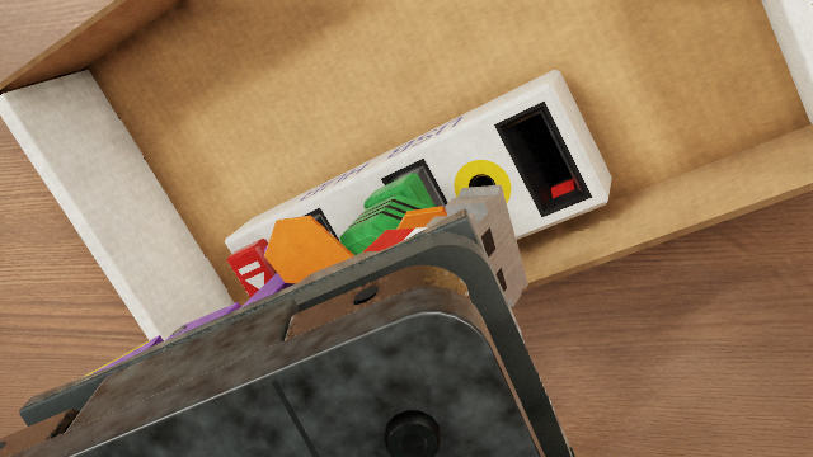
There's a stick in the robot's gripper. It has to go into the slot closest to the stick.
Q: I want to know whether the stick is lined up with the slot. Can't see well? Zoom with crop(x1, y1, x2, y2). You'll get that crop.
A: crop(350, 30, 680, 360)
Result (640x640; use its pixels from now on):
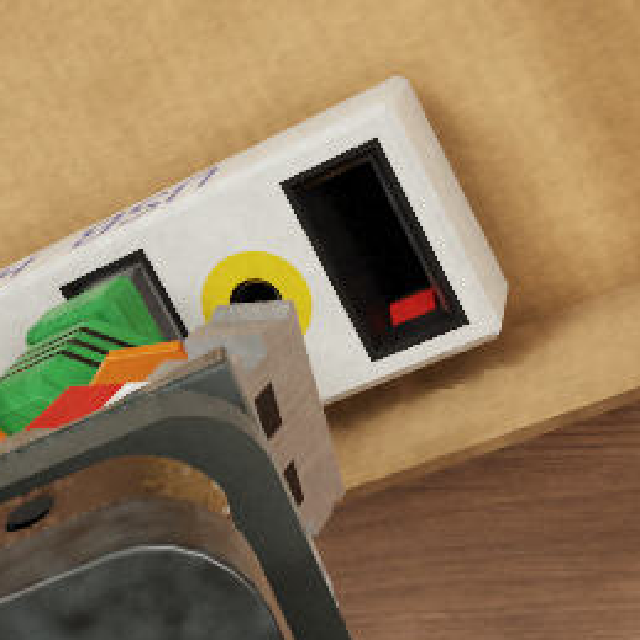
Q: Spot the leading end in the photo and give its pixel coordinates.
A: (286, 395)
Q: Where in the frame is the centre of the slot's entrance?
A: (374, 253)
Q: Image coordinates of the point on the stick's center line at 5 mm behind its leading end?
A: (274, 410)
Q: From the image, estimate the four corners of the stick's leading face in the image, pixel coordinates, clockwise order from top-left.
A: (223, 301), (296, 295), (348, 486), (277, 487)
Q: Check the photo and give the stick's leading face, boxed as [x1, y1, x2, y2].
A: [223, 295, 348, 487]
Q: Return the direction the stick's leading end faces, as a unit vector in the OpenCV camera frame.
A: [0.47, -0.46, 0.75]
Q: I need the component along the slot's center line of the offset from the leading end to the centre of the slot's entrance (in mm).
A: 78.5
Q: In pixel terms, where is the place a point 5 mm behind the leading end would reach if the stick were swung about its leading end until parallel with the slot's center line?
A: (280, 407)
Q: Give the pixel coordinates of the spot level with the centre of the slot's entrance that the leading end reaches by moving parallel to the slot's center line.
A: (358, 245)
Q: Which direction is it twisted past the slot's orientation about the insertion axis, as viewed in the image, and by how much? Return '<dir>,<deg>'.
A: clockwise,13.9
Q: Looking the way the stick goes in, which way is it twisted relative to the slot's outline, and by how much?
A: Clockwise, 13.9°
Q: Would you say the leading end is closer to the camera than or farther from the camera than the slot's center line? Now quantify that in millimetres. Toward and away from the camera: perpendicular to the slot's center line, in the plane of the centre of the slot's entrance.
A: 0.2 mm closer
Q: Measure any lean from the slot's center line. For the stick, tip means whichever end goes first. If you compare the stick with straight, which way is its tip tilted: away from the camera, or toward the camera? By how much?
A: Toward the camera, 10.6 degrees
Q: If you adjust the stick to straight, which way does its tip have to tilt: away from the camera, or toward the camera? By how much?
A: Away from the camera, 10.6 degrees
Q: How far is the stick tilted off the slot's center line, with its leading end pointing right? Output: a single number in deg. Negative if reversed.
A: 8.4
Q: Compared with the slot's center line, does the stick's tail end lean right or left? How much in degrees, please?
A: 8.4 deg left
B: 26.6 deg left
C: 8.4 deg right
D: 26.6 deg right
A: A
